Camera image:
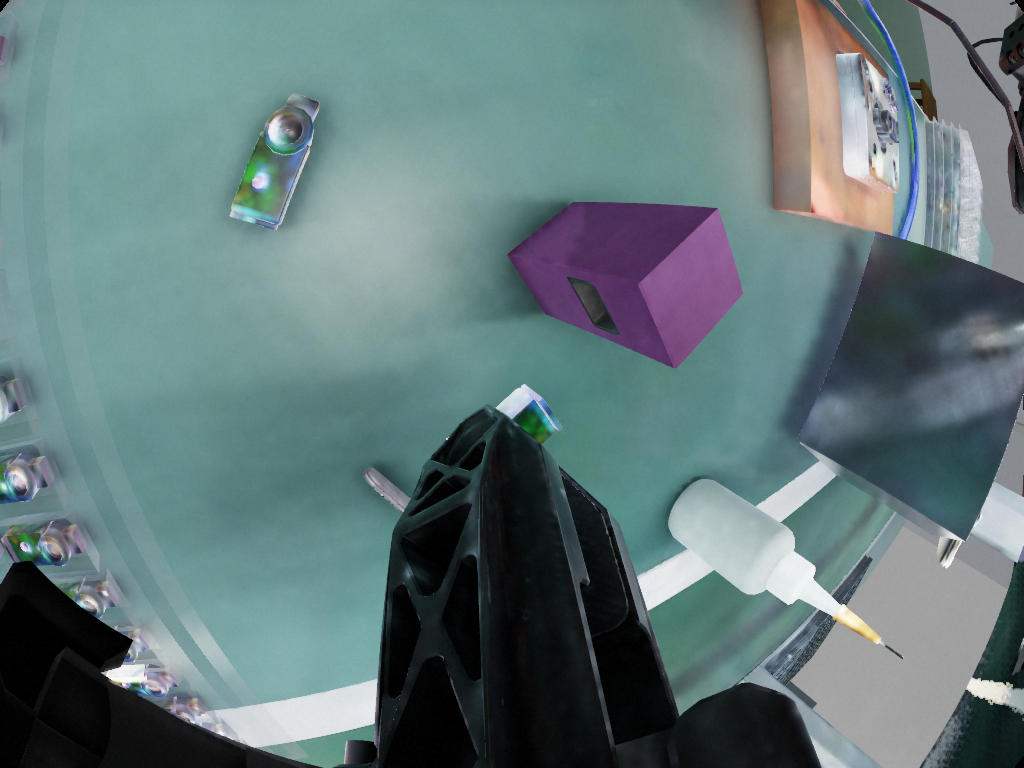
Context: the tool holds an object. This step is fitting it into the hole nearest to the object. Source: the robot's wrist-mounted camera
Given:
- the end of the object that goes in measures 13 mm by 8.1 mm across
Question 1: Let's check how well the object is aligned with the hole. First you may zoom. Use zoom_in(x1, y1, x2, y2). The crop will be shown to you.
zoom_in(450, 260, 700, 510)
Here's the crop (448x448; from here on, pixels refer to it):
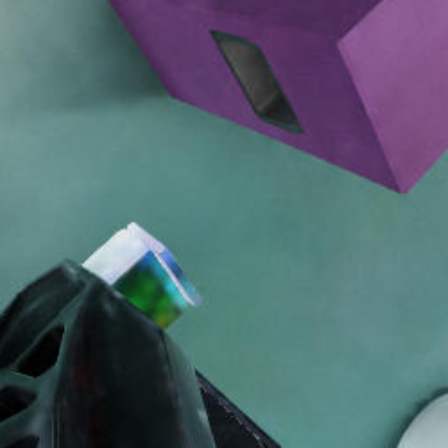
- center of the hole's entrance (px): (257, 83)
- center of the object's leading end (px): (168, 261)
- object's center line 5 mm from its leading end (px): (140, 287)
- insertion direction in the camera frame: [0.73, -0.67, 0.13]
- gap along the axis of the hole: 24.2 mm
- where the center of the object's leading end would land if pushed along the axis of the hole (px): (295, 139)
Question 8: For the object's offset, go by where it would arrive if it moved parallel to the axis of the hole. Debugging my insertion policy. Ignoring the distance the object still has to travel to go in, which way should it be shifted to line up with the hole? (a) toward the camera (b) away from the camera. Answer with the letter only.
a
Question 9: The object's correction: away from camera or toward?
Toward the camera.
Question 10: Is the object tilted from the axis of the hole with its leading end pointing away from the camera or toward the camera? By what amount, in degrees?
0°
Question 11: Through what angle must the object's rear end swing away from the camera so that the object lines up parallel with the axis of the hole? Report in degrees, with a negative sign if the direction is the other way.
0
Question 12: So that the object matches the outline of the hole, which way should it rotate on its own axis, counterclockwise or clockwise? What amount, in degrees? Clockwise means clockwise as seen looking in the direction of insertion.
counterclockwise, 5°
